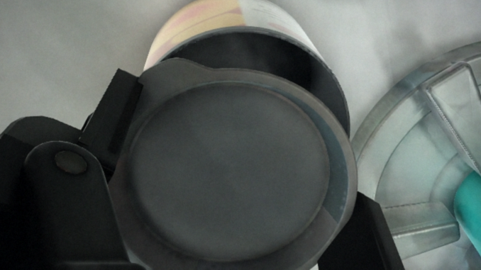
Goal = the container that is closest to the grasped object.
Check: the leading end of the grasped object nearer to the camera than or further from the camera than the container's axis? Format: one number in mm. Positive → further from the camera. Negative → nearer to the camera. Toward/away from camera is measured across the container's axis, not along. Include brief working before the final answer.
Leading end at [229, 177], container at [241, 139]
Gap along the axis ≈ 8.1 mm
Pushed straight in, it lands at [227, 163]
Its miss has a component of 22.1 px further from the camera
Scale that way ≈ 3.16 px/mm
Offset = 22.1 / 3.16 = 7.0 mm
Final answer: 7.0

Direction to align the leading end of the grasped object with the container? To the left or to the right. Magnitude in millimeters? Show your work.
Leading end at [229, 177], container at [241, 139]
Gap along the axis ≈ 8.1 mm
Pushed straight in, it lands at [227, 163]
Its miss has a component of 16.5 px to the left
Scale that way ≈ 3.54 px/mm
Offset = 16.5 / 3.54 = 4.7 mm
Final answer: 4.7 mm right

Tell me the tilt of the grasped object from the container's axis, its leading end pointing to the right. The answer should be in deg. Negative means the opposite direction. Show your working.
Leading end at [229, 177]
10 mm back along its center line: [230, 196]
If it were straight, that would be at [230, 196]
The difference has a component of 0.6 px to the left
At about 3.98 px/mm, that's 0.6 / 3.98 = 0.2 mm
Its rear end leans asin(0.2 / 10) = 1° that way, so its leading end points to the right
Final answer: 1

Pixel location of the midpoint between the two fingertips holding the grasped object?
[239, 151]

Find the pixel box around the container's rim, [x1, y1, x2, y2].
[131, 32, 346, 229]

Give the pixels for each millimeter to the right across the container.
3.6

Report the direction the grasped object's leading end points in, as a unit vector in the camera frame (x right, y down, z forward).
[-0.08, -0.38, 0.92]
